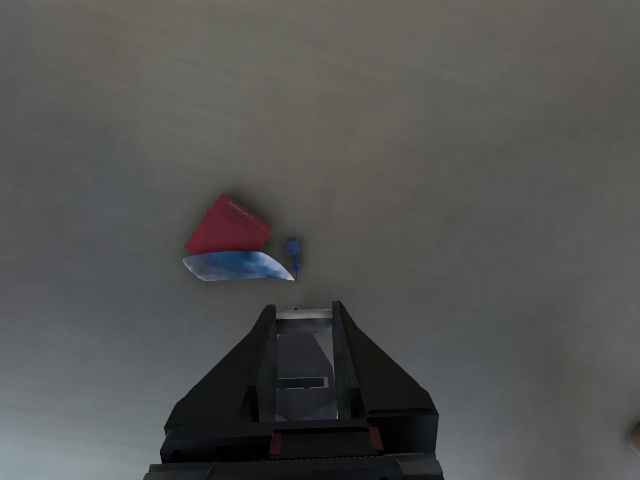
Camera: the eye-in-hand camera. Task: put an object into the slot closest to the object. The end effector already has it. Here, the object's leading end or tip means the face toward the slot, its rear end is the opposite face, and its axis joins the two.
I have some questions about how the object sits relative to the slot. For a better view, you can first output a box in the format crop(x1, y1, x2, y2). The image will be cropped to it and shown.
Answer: crop(230, 280, 370, 420)
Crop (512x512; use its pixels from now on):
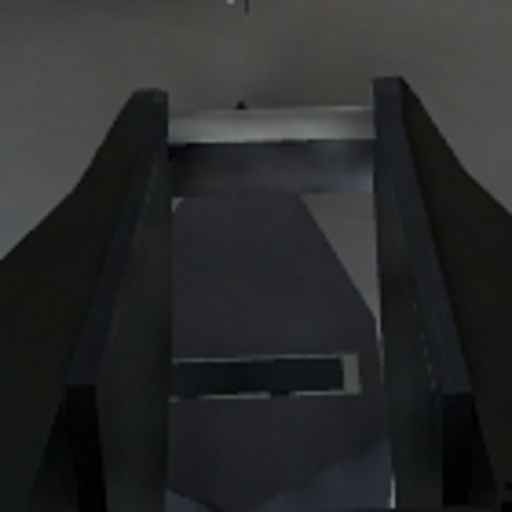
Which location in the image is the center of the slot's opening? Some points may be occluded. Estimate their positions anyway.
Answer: (240, 377)
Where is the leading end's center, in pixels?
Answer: (277, 178)
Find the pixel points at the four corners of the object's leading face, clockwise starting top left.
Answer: (174, 165), (379, 159), (382, 191), (171, 198)
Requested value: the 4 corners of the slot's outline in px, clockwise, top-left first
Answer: (137, 364), (342, 356), (345, 391), (134, 399)
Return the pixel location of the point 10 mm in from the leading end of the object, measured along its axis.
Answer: (276, 130)
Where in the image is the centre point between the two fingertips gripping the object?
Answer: (276, 164)
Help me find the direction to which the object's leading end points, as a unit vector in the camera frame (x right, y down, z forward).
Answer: [-0.01, 0.82, 0.57]
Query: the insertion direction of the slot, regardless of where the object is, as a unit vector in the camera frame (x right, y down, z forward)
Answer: [-0.01, 0.93, 0.36]
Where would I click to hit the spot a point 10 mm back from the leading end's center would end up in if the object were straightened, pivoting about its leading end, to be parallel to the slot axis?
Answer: (277, 119)
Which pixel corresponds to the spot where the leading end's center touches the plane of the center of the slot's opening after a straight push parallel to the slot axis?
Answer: (278, 353)
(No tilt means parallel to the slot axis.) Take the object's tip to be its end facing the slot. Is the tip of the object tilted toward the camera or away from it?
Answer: away
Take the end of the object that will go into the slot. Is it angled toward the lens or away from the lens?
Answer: Away from the lens
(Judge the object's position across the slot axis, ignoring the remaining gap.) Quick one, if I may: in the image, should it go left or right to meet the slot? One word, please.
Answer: left
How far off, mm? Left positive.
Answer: -5.8 mm
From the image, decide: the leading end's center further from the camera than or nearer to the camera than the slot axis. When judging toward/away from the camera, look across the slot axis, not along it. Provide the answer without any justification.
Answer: further
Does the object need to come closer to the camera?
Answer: Yes.
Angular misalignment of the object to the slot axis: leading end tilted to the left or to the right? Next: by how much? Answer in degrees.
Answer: 1° right
